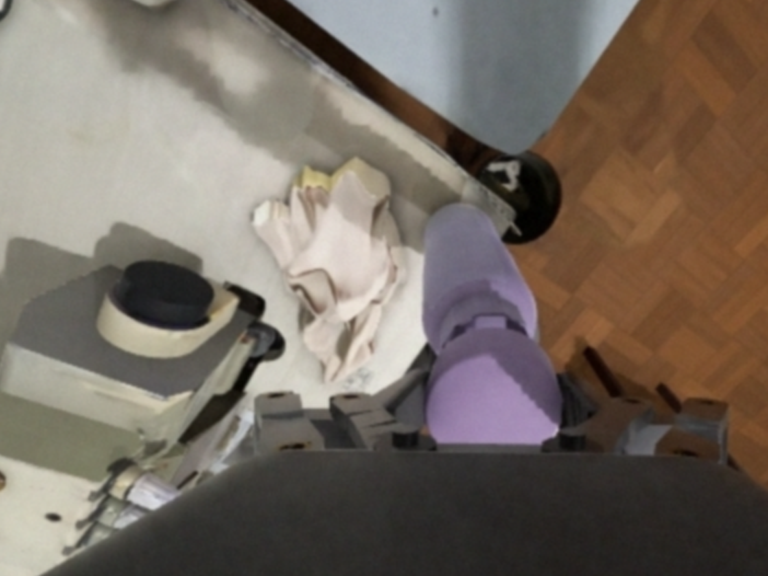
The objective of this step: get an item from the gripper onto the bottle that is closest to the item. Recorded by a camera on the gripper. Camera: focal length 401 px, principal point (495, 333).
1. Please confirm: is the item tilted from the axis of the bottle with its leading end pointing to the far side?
yes

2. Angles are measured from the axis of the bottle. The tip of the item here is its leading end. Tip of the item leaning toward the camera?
No

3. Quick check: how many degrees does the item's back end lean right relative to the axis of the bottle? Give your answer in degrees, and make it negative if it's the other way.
-6

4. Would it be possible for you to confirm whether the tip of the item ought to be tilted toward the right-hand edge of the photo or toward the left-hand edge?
It ought to be tilted toward the left-hand edge.
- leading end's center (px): (492, 383)
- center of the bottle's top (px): (489, 355)
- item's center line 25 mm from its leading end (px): (492, 414)
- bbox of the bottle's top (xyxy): [441, 313, 535, 394]
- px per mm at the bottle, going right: 1.9
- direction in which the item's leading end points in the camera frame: [-0.01, -0.37, 0.93]
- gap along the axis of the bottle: 28.0 mm
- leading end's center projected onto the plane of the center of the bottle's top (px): (485, 352)
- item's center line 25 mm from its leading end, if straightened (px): (501, 420)
